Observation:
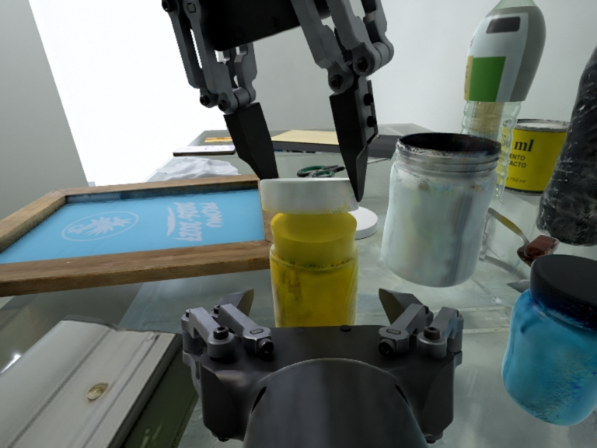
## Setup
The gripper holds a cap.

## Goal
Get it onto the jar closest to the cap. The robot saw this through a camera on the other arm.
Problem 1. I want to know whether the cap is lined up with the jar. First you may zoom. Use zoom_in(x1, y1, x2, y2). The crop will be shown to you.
zoom_in(220, 140, 390, 310)
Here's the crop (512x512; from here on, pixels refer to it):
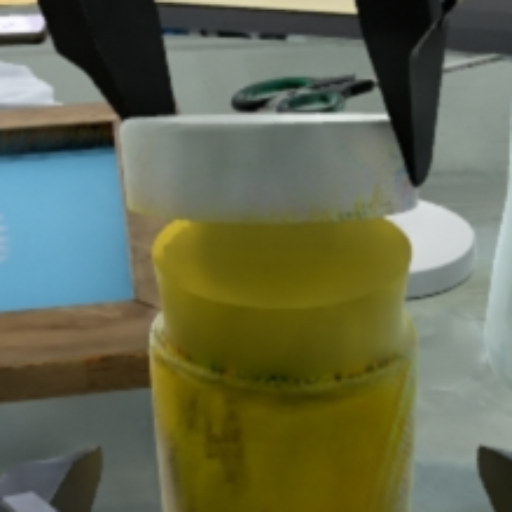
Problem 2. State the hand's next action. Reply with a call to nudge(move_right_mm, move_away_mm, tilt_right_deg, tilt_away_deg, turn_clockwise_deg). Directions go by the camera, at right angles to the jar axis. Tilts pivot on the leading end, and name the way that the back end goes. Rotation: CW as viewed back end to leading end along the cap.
nudge(1.9, 4.0, 0, -16, 0)
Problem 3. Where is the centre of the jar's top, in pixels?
(281, 245)
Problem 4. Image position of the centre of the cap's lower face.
(271, 203)
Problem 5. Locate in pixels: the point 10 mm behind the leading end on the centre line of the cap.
(271, 153)
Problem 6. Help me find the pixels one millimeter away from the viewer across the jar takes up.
2.1
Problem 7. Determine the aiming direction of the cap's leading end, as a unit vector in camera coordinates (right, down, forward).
[0.01, 0.99, 0.17]
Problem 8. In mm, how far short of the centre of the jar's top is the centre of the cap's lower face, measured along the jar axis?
11.2 mm
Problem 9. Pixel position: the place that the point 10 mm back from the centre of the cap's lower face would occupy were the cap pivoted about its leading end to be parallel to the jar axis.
(271, 155)
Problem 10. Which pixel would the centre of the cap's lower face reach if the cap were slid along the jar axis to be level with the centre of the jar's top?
(272, 254)
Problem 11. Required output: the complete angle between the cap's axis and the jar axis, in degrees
16
